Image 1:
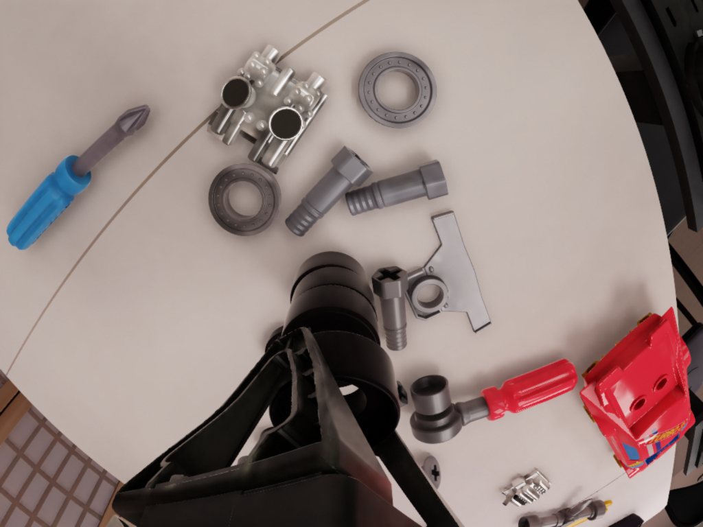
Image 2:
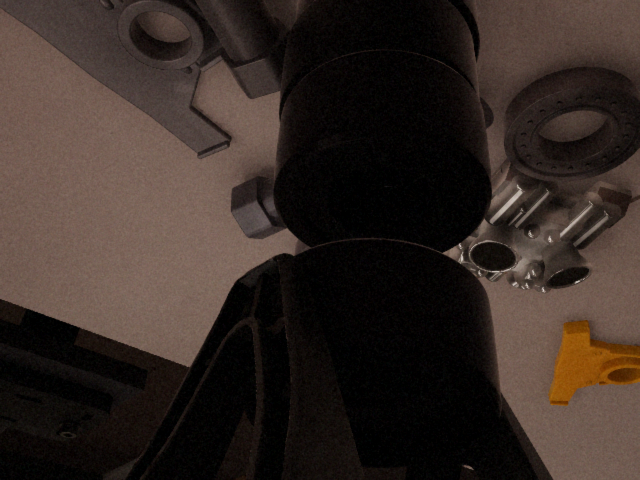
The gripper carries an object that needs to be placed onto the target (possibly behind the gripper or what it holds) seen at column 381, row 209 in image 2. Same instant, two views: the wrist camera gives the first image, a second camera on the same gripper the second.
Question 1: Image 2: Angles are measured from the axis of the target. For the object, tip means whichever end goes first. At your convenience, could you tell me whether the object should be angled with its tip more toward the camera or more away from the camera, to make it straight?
Toward

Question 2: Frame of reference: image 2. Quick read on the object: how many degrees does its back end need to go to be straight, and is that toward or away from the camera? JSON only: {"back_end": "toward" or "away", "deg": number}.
{"back_end": "away", "deg": 5}

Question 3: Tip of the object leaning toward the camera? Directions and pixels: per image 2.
No

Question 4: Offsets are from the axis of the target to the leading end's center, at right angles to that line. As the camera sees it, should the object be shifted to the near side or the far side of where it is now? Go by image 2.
the near side

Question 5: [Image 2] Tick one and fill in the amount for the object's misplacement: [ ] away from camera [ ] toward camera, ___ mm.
Away from camera, 5.0 mm

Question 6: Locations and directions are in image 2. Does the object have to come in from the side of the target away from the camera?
Yes

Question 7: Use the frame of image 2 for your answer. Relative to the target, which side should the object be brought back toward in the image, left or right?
Right

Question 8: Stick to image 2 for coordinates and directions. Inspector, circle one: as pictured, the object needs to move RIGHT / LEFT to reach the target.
Right

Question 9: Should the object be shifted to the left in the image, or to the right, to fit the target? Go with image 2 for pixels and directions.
It should be shifted to the right.
